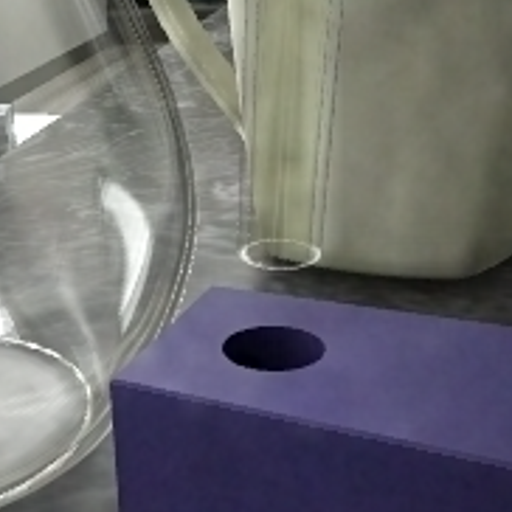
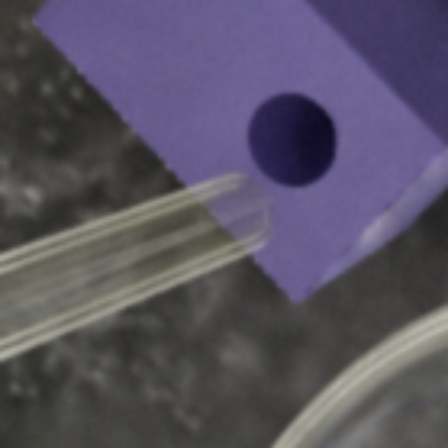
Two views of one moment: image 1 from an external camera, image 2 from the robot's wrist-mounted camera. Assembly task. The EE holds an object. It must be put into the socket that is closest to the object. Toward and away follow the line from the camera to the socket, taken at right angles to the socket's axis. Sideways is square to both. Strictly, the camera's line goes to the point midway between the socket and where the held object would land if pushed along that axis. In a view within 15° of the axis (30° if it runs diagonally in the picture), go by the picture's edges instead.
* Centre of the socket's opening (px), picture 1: (273, 347)
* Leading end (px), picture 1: (278, 254)
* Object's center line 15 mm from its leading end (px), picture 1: (285, 136)
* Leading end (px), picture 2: (238, 213)
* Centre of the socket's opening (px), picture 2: (292, 140)
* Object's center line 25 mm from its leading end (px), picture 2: (152, 246)
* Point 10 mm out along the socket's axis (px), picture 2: (262, 155)
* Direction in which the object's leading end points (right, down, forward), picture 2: [0.40, -0.03, 0.92]
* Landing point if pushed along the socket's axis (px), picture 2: (264, 198)
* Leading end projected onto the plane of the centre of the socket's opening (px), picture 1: (277, 316)
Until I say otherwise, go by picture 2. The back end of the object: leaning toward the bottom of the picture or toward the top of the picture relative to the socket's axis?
Up
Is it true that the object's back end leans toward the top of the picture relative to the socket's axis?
Yes
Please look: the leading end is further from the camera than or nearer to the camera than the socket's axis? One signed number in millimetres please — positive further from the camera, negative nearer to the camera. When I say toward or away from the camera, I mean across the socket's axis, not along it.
7.3
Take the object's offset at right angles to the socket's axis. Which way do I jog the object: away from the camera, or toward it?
toward
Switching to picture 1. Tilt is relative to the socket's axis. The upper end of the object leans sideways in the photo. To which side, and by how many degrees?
Right, 2°
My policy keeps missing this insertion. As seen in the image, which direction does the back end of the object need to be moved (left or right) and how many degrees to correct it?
Left, 2 degrees
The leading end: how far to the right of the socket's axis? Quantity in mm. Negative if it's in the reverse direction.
0.4
